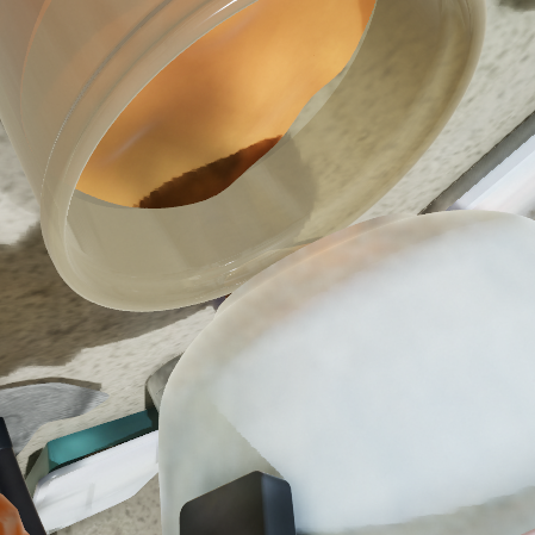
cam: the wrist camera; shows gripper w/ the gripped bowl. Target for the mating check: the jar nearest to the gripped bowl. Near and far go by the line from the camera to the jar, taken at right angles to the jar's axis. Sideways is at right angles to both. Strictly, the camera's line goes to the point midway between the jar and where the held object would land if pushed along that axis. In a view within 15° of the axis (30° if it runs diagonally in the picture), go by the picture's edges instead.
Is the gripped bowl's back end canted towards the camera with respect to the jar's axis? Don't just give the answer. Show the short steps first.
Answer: If it were straight, the gripped bowl would be seen about 71° from end-on
It's seen about 78° from end-on
Its back end leans 78 - 71 = 7° away from the camera, so its leading end points towards the camera
Answer: no
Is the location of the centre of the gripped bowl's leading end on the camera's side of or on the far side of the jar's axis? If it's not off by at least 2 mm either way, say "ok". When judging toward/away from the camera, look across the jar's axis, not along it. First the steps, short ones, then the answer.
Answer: Leading end at (313, 273), jar at (273, 181)
Gap along the axis ≈ 11.3 mm
Pushed straight in, it lands at (293, 239)
Its miss has a component of 58.8 px away from the camera
Scale that way ≈ 1.72 px/mm
Offset = 58.8 / 1.72 = 34.2 mm
Answer: far side
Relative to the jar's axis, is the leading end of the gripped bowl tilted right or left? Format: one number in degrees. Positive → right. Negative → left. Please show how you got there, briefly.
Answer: Leading end at (313, 273)
50 mm back along its center line: (395, 442)
If it were straight, that would be at (412, 435)
The difference has a component of 19.6 px left
At about 4.0 px/mm, that's 19.6 / 4.0 = 4.9 mm
Its back end leans asin(4.9 / 50) = 6° that way, so its leading end points right
Answer: +6
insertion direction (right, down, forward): [-0.46, -0.85, 0.24]
